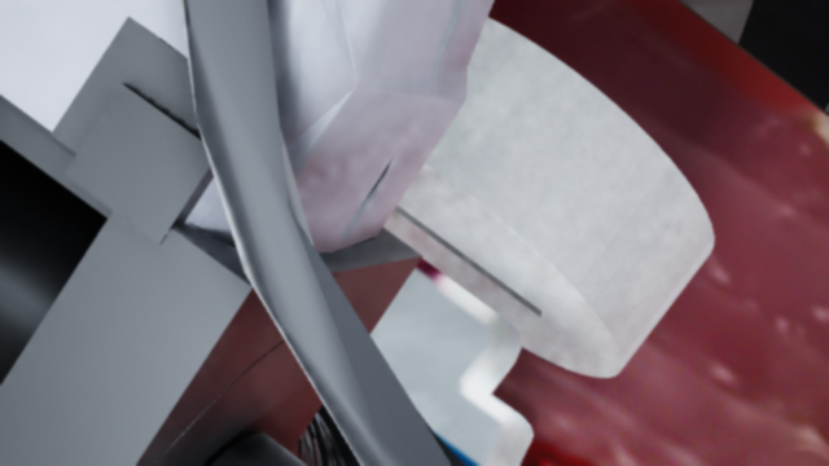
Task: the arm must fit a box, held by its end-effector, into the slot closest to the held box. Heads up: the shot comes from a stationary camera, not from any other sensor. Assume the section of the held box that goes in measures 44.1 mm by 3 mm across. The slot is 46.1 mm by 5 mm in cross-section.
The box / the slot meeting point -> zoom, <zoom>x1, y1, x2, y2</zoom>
<zoom>320, 130, 620, 430</zoom>
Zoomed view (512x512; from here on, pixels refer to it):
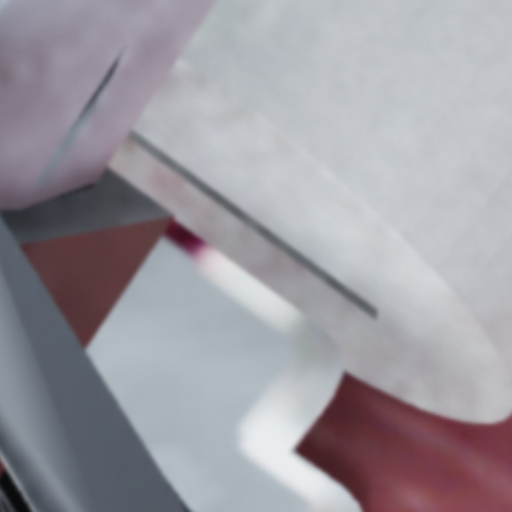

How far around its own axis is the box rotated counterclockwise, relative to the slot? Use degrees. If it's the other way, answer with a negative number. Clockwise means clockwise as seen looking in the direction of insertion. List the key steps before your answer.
Across its leading end, its midline runs from (93, 162) to (348, 346)
Matched to the slot, that would run from (93, 161) to (348, 347)
So it's rolled about 2° counterclockwise
Answer: +2

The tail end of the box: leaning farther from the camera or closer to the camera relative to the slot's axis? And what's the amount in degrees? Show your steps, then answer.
If it were straight, the box would be seen about 78° from end-on
It's seen about 83° from end-on
Its tail end leans 83 - 78 = 5° farther from the camera, so its leading end points closer to the camera
Answer: farther, 5°

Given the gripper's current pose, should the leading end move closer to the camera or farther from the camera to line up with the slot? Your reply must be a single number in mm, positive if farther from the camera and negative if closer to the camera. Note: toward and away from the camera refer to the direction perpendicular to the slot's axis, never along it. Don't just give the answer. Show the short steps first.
Leading end at (220, 253), slot at (230, 207)
Gap along the axis ≈ 5.3 mm
Pushed straight in, it lands at (245, 220)
Its miss has a component of 1.1 px farther from the camera
Scale that way ≈ 1.79 px/mm
Offset = 1.1 / 1.79 = 0.6 mm
Answer: -0.6
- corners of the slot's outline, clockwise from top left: (85, 94), (378, 310), (376, 320), (86, 106)
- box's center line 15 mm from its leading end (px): (148, 348)
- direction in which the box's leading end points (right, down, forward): [0.60, -0.79, 0.12]
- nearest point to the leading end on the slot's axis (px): (204, 239)
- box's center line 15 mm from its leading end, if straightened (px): (147, 345)
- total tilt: 6°
